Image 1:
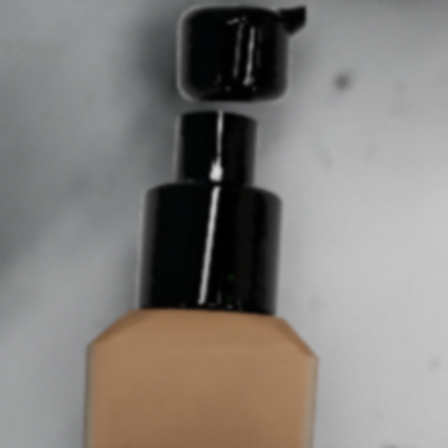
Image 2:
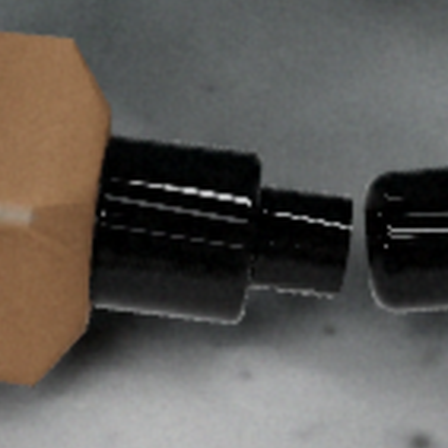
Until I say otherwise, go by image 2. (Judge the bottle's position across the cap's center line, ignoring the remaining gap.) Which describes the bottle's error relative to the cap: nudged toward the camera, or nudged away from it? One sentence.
It's nudged away from the camera.

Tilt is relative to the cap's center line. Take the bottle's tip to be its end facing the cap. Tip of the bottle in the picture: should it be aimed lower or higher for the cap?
higher

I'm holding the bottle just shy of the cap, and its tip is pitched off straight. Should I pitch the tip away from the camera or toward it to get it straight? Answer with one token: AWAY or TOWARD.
TOWARD

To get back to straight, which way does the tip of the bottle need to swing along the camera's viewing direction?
Toward the camera

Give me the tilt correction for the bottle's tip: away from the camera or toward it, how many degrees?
Toward the camera, 11°
